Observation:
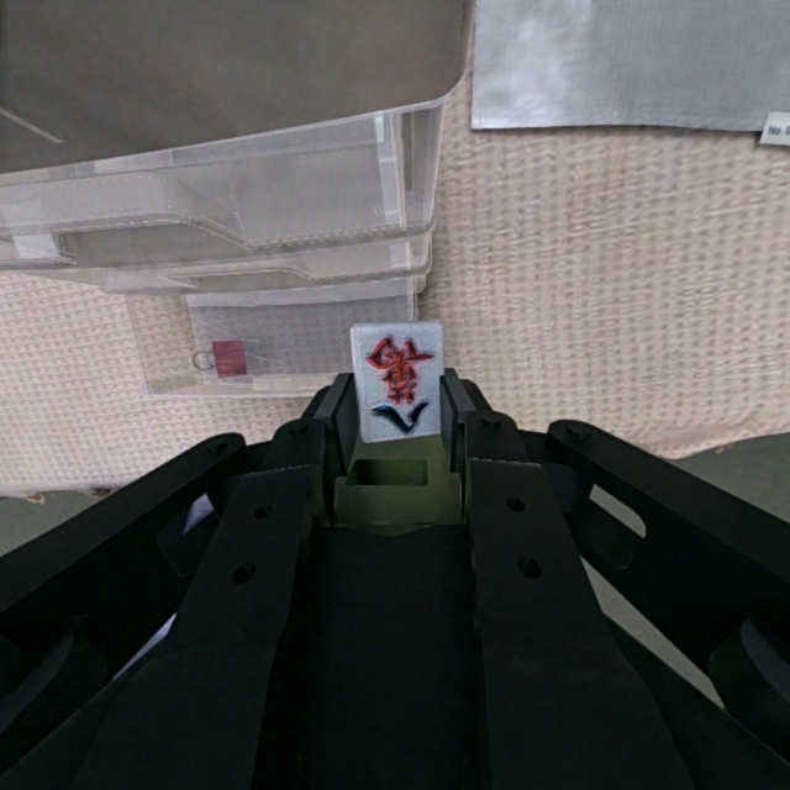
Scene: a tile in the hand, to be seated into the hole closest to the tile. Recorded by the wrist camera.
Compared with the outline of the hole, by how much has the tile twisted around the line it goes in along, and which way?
Anticlockwise, 17°.
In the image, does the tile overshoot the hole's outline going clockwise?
No.
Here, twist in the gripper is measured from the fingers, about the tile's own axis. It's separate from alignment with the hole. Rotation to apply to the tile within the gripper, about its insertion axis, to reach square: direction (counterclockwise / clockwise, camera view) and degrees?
clockwise, 14°
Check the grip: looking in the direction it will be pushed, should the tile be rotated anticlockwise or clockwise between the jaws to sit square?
It should be rotated clockwise between the jaws.
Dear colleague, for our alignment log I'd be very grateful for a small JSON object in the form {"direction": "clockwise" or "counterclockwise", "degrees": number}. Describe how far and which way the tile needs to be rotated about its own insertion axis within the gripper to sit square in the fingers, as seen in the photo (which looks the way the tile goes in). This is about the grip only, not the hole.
{"direction": "clockwise", "degrees": 14}
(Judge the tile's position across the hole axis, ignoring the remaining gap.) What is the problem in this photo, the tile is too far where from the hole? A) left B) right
B
